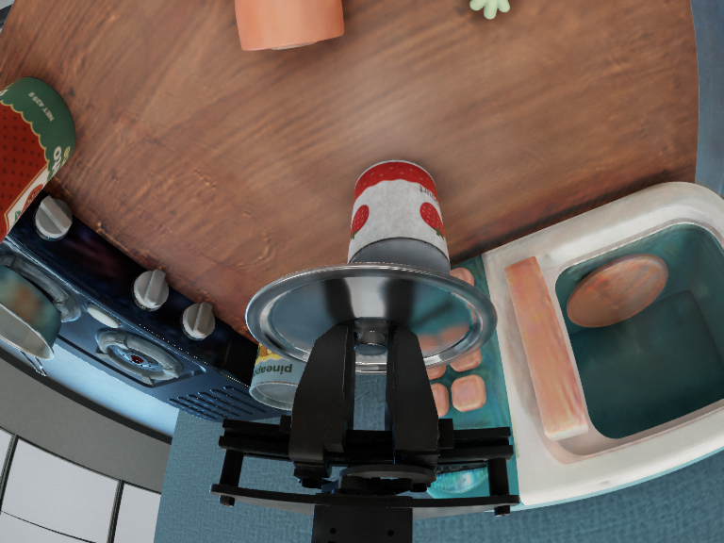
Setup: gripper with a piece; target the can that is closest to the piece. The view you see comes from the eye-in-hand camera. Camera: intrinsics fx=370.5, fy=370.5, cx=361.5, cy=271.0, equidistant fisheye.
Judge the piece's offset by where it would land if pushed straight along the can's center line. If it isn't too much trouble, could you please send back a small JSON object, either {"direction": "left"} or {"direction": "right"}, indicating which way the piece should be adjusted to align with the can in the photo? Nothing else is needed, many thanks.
{"direction": "right"}
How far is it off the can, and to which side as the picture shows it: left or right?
11.5 mm to the left
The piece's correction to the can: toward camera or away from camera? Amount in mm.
Toward camera, 3.5 mm.
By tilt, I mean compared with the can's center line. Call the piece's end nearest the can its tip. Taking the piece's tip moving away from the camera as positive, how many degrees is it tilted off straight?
-6°
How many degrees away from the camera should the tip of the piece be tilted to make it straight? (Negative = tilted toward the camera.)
6°
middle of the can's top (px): (399, 278)
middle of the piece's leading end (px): (371, 328)
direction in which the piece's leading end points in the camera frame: [0.03, -0.83, 0.56]
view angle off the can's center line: 51°
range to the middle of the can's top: 15.9 cm
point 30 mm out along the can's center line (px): (400, 339)
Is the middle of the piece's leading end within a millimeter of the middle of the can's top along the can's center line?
no
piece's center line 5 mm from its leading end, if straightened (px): (371, 339)
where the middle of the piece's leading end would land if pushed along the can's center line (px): (372, 283)
